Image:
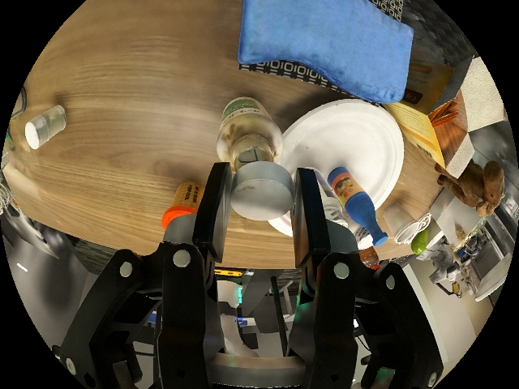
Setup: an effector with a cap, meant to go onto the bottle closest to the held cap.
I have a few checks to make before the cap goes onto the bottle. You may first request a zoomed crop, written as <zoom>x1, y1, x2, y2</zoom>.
<zoom>190, 130, 310, 250</zoom>
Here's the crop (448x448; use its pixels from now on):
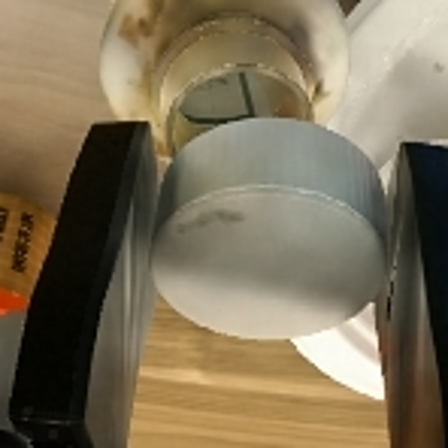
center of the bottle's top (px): (240, 132)
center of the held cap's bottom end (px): (271, 204)
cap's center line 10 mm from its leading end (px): (268, 268)
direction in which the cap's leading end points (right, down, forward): [0.05, -0.75, 0.66]
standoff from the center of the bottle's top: 15.9 mm

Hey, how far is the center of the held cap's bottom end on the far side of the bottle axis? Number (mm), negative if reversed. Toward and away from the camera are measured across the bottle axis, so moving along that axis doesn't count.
+1.1

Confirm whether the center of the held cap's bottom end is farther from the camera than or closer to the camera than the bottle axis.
farther

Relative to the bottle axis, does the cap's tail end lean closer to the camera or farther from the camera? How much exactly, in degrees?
farther, 6°

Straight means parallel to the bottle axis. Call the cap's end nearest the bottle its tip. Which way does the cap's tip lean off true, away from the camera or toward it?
Toward

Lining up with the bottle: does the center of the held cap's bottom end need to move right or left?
left

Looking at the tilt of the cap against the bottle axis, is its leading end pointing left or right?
right

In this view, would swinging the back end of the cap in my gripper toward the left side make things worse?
Yes
